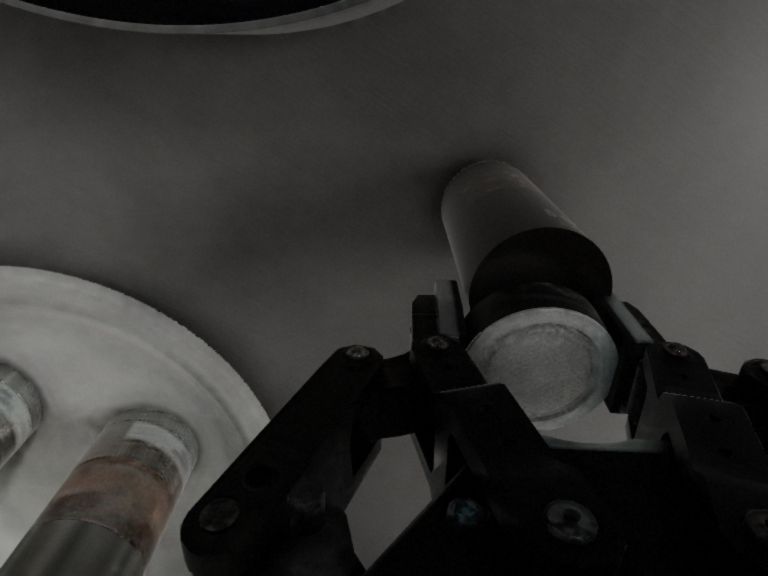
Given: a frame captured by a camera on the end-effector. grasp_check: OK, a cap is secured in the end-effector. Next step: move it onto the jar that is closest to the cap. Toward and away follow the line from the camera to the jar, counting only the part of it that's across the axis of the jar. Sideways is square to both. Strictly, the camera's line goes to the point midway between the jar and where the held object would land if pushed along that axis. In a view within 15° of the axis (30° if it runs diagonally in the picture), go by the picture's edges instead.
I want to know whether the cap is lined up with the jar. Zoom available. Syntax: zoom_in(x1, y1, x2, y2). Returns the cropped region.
zoom_in(440, 170, 730, 460)
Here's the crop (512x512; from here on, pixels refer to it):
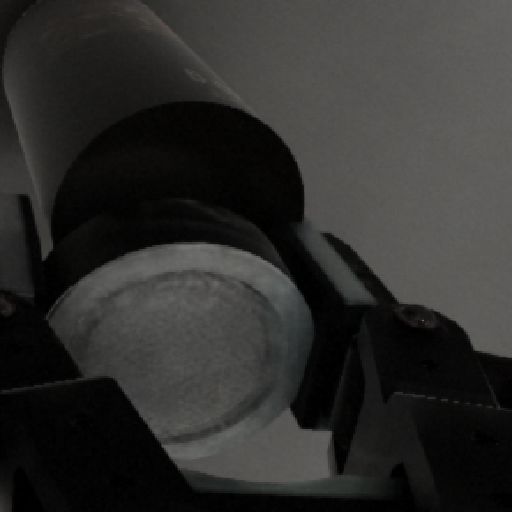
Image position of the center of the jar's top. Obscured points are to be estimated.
(176, 220)
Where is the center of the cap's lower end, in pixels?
(154, 310)
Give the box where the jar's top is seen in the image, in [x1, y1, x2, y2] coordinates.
[52, 101, 303, 327]
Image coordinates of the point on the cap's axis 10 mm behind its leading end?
(169, 350)
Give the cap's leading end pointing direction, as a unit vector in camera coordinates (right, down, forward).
[0.02, -0.50, 0.86]
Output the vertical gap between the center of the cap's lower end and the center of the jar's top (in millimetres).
8.8 mm
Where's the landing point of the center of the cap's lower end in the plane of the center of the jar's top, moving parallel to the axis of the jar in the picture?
(142, 282)
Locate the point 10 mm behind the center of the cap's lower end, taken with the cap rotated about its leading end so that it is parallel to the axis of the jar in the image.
(170, 345)
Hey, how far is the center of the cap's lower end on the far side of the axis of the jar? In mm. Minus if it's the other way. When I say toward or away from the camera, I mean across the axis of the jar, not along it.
7.7
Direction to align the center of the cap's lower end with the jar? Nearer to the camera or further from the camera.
Nearer
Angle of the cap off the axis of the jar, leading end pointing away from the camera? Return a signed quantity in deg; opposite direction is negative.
-4
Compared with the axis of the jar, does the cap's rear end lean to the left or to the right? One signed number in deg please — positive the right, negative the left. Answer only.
-3
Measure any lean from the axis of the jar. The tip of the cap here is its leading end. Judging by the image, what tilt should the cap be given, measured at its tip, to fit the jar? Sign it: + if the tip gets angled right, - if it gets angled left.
-3°
